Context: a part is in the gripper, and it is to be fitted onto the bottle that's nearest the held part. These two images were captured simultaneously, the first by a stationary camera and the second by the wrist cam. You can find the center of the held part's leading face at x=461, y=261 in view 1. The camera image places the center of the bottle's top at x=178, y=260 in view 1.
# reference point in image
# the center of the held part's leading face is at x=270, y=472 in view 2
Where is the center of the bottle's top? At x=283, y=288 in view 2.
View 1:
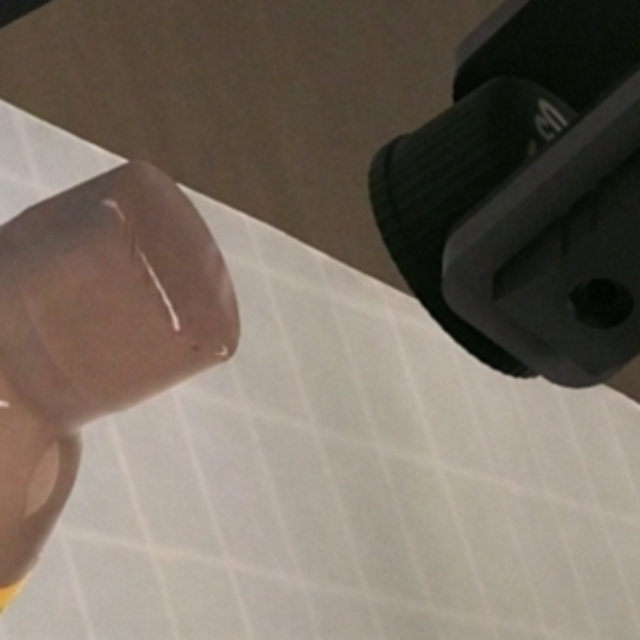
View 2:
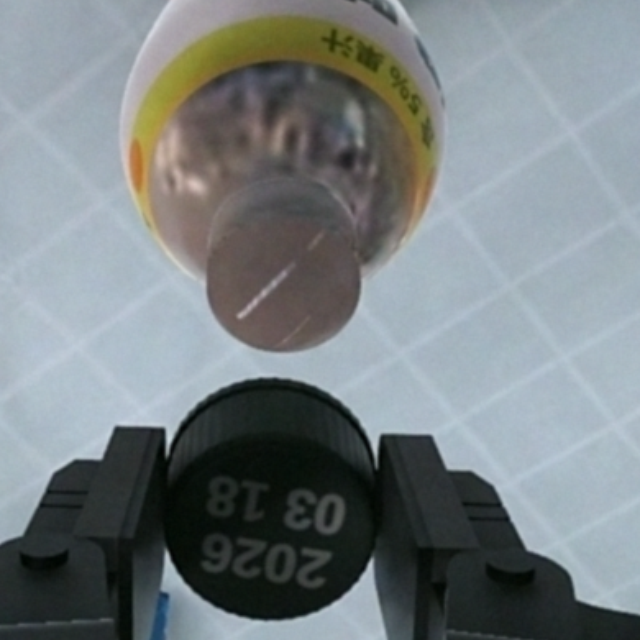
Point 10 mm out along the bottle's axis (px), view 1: x=252, y=223
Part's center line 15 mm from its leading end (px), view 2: x=270, y=527
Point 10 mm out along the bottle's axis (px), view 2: x=283, y=321
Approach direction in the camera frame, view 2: [0.03, -0.50, 0.87]
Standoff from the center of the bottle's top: 28 mm
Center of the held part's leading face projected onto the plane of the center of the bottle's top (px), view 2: x=270, y=365
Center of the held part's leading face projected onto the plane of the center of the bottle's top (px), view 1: x=250, y=361
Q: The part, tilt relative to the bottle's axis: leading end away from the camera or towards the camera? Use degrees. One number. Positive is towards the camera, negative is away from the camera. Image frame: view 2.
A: -11
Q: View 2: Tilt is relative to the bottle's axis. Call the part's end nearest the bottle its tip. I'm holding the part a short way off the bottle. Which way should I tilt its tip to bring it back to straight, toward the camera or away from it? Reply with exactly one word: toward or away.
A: toward
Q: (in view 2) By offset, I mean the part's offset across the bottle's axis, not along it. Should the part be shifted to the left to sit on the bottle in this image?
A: No
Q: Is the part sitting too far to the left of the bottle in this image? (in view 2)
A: Yes
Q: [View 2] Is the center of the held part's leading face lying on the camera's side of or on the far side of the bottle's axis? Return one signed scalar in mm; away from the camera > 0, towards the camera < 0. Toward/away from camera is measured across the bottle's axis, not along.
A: 15
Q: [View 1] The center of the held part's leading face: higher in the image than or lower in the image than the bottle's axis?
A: Lower
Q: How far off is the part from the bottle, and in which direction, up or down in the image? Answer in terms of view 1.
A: 14 mm down
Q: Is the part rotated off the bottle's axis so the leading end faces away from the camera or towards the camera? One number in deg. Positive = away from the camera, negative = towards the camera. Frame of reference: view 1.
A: 6
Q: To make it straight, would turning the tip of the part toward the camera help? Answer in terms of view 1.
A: Yes
